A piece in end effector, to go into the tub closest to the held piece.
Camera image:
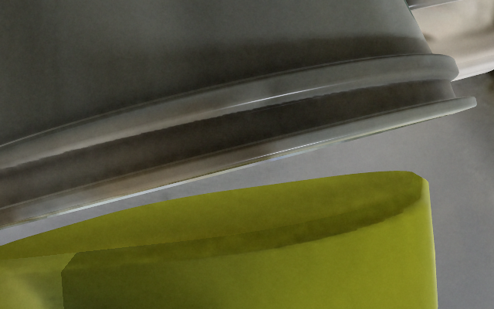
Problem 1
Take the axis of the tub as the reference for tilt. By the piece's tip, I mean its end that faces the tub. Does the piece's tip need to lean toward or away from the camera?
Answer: It needs to lean away from the camera.

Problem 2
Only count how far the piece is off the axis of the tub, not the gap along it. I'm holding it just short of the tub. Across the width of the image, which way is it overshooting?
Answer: To the left.

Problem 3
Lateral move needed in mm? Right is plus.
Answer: 0.9 mm

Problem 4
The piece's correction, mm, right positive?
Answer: 0.9 mm

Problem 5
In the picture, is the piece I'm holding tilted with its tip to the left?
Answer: No

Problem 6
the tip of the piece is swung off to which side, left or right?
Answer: right

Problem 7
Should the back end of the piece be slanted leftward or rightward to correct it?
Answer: It should be slanted rightward.
